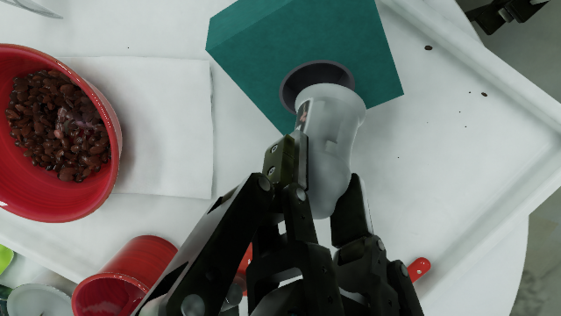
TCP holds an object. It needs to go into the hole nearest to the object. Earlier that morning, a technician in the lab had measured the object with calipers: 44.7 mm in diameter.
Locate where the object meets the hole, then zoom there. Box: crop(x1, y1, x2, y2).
crop(200, 0, 450, 250)
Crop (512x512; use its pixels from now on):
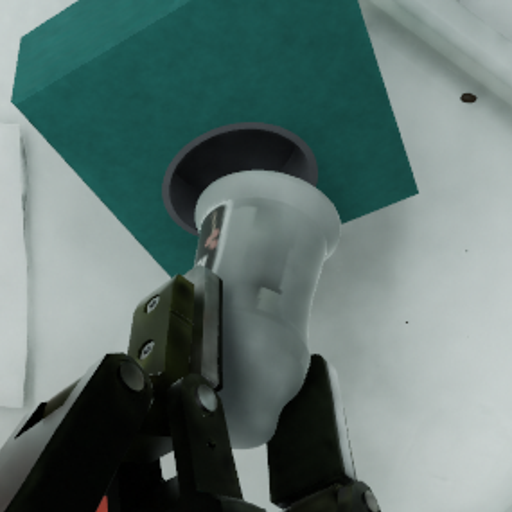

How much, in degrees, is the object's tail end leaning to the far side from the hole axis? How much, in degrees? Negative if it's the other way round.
+1

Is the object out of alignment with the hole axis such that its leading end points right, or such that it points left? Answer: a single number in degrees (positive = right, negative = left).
+19
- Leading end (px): (266, 222)
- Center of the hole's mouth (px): (239, 188)
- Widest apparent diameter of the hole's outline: 143 px
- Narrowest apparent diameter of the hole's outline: 106 px
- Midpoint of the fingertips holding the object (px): (241, 331)
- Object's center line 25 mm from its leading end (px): (251, 287)
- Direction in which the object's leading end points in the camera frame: [0.26, -0.83, 0.49]
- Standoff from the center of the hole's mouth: 17 mm
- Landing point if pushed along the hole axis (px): (259, 185)
